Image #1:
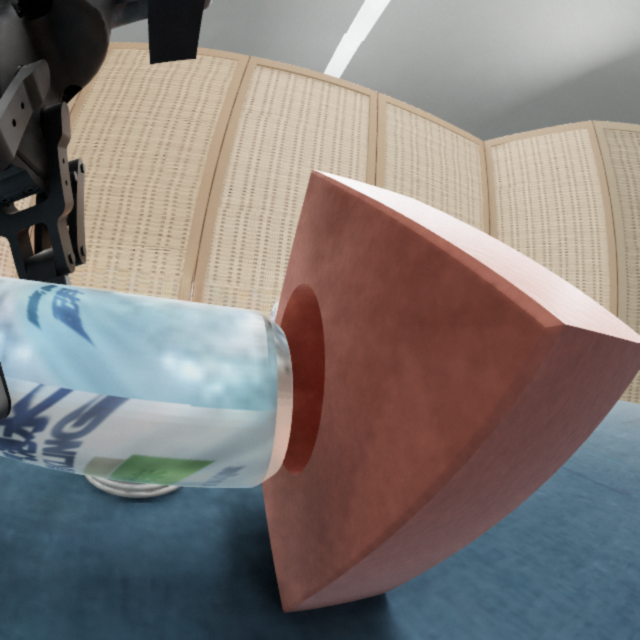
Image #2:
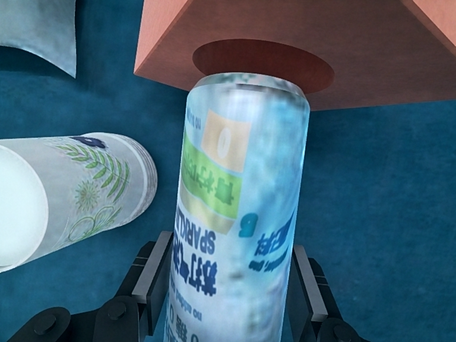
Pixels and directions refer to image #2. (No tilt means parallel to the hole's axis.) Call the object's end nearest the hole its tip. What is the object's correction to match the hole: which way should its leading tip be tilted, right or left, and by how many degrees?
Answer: Right, 4 degrees

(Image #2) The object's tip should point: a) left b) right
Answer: b

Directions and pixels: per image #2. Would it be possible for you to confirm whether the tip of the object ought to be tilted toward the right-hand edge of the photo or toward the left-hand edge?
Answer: It ought to be tilted toward the right-hand edge.

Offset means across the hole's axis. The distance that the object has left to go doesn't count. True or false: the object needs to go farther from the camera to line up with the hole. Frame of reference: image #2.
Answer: False

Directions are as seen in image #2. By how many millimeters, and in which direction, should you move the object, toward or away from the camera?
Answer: 7.9 mm toward the camera

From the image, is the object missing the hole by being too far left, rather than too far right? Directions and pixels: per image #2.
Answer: Yes

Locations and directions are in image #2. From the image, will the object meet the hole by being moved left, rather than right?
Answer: No
